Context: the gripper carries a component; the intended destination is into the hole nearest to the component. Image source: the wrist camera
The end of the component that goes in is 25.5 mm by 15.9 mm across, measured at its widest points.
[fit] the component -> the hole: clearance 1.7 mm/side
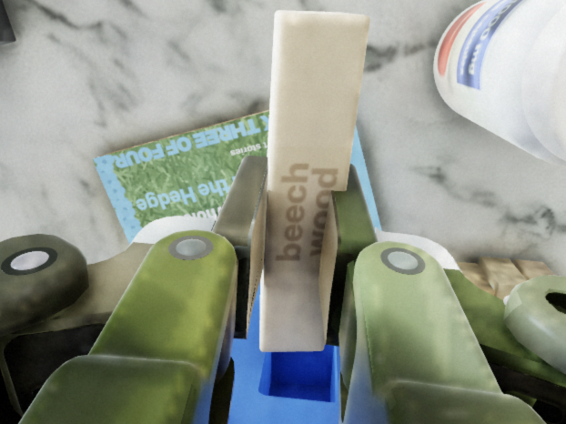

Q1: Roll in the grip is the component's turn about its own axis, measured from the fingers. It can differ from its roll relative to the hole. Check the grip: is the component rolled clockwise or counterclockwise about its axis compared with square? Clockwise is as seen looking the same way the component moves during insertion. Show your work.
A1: Across its leading end, its midline runs from (259, 315) to (317, 315)
Square in the fingers, that would run from (260, 313) to (318, 317)
So it's rolled about 6° counterclockwise
Answer: Counterclockwise

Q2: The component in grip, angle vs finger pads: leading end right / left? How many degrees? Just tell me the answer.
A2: 2° right

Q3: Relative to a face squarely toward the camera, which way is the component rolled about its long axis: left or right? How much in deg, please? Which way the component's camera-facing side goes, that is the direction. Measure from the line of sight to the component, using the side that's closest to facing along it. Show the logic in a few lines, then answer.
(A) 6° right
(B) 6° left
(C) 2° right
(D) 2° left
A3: Across its leading end, its midline runs from (259, 315) to (317, 315)
Square to the camera, that would run from (260, 313) to (318, 317)
So it's rolled about 6° right
Answer: A

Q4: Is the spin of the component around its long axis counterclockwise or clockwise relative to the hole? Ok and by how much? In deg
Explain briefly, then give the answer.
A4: Across its leading end, its midline runs from (259, 315) to (317, 315)
Matched to the hole, that would run from (260, 312) to (318, 318)
So it's rolled about 9° counterclockwise
Answer: 9° counterclockwise

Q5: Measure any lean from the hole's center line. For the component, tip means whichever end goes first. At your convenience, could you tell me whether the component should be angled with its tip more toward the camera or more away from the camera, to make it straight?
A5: Toward

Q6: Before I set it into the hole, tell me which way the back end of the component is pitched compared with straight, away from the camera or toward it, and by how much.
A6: Toward the camera by 5°

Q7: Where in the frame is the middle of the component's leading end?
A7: (288, 315)

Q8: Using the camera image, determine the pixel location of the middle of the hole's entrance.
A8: (300, 354)

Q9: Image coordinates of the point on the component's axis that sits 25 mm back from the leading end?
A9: (293, 232)

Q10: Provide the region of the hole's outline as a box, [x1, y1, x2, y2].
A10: [257, 316, 338, 403]

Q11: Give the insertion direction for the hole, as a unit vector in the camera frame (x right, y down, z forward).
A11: [-0.02, 0.95, 0.30]

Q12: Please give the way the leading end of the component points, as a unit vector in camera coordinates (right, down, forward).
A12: [-0.03, 0.92, 0.38]

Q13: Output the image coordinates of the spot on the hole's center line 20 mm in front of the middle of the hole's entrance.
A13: (304, 291)

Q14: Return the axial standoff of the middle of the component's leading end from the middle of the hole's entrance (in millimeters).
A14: 12.4

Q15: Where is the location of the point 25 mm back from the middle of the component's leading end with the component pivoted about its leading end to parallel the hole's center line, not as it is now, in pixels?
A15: (292, 228)

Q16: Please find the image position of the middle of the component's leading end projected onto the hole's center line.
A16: (302, 315)

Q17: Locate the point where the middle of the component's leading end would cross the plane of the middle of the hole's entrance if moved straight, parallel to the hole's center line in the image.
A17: (287, 353)
